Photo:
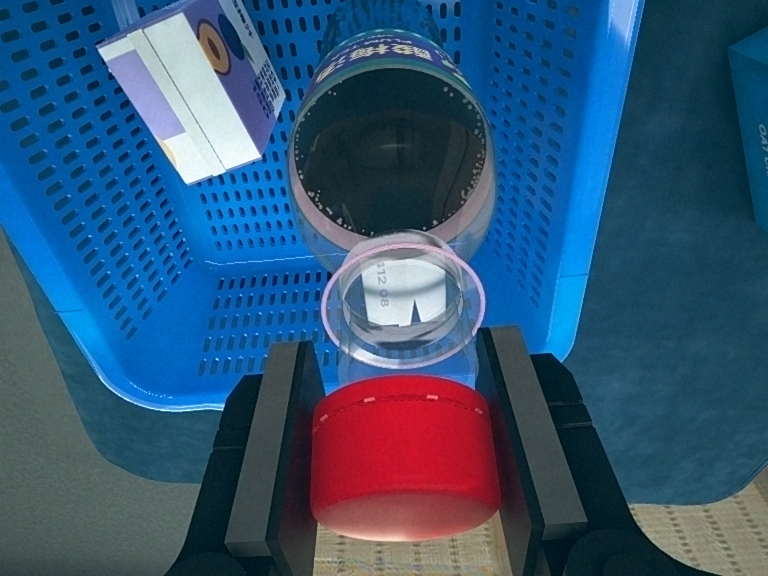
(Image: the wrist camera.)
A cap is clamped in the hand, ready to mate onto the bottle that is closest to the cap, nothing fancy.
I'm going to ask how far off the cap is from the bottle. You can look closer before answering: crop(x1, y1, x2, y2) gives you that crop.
crop(200, 210, 530, 540)
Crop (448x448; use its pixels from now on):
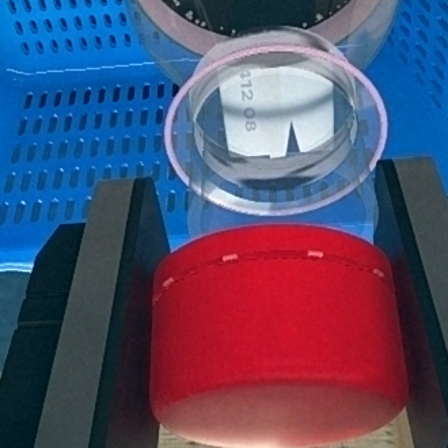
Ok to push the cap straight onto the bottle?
No. Swing the cap's rear end 13° nearer to the camera, pivoting on its leading end. Shift the cap 1.9 mm to the right and 5.7 mm nearer to the camera. Then guide it straight on.
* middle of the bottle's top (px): [282, 222]
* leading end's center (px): [272, 281]
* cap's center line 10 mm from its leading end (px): [276, 359]
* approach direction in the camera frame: [-0.03, -0.62, 0.79]
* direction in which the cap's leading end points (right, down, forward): [-0.03, -0.78, 0.63]
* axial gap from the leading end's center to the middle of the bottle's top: 4.8 mm
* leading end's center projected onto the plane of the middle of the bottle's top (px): [270, 252]
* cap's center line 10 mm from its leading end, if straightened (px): [277, 350]
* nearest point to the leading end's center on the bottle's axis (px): [285, 251]
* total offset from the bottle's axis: 6.0 mm
